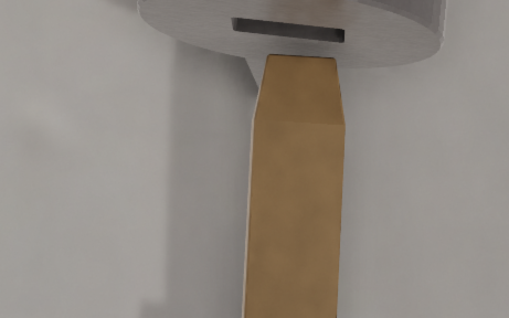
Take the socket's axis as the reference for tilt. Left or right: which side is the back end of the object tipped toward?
Right
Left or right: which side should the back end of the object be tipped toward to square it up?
Left
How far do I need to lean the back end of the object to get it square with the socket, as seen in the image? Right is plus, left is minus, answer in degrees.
-4°
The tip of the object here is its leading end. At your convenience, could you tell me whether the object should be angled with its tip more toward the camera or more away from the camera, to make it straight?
Away
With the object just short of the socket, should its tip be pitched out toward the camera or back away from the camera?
Back away from the camera
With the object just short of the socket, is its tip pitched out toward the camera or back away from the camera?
Out toward the camera
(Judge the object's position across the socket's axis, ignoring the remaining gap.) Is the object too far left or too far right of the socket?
right
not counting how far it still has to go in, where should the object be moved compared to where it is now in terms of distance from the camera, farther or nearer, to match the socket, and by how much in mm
nearer, 5 mm
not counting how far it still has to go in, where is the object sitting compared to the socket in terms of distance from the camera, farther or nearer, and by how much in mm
farther, 5 mm
